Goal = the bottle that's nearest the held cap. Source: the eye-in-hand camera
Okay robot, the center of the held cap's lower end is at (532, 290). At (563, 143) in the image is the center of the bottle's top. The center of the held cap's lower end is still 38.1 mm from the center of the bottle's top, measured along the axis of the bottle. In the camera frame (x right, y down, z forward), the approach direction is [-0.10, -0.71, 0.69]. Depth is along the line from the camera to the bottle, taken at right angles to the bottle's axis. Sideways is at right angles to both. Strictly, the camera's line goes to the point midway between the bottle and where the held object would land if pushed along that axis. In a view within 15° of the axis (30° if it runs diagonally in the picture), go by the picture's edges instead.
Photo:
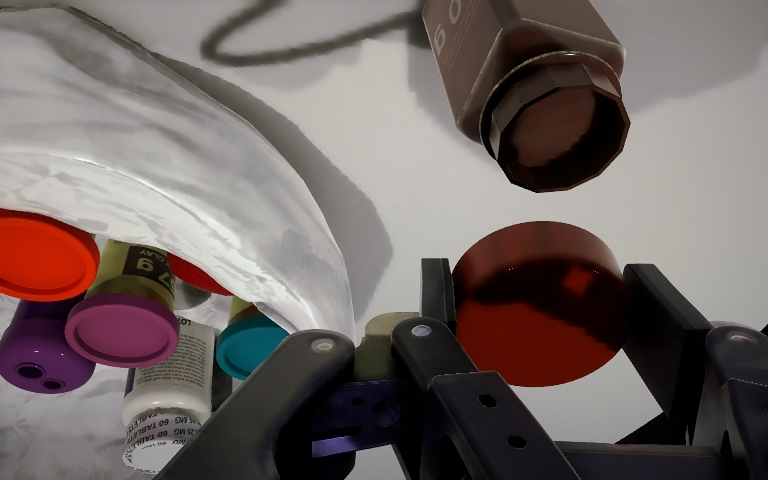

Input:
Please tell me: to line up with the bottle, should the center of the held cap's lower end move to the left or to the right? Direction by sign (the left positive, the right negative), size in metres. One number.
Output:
-0.0221
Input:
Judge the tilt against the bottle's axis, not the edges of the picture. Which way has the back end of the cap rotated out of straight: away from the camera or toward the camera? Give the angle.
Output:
Toward the camera, 13°
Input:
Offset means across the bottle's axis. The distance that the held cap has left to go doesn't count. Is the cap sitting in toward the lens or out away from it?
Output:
out
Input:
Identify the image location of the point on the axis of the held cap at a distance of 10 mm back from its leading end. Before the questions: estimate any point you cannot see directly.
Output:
(538, 316)
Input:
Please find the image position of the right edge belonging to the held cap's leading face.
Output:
(617, 262)
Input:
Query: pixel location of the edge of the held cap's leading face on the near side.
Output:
(504, 226)
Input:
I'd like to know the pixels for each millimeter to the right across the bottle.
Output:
3.7
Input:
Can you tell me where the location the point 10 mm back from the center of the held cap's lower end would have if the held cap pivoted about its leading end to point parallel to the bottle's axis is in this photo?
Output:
(543, 321)
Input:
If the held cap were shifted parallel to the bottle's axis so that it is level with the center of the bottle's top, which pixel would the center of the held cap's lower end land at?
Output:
(499, 193)
